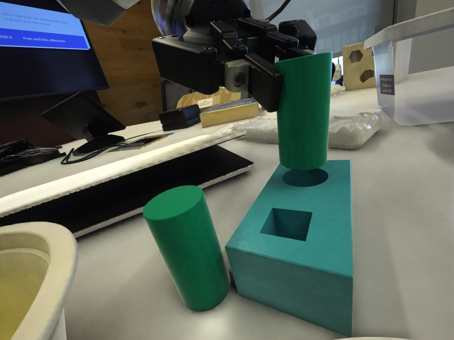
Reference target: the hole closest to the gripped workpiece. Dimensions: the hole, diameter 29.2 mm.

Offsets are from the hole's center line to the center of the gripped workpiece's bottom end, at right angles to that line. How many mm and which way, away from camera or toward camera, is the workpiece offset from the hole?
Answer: 3.1 mm toward the camera.
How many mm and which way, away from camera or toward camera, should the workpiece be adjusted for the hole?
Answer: 3.1 mm away from the camera.
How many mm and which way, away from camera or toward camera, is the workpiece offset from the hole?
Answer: 3.1 mm toward the camera.
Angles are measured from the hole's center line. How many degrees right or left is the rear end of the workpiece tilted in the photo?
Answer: 4° right.
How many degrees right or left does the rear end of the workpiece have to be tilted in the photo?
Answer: 4° left.
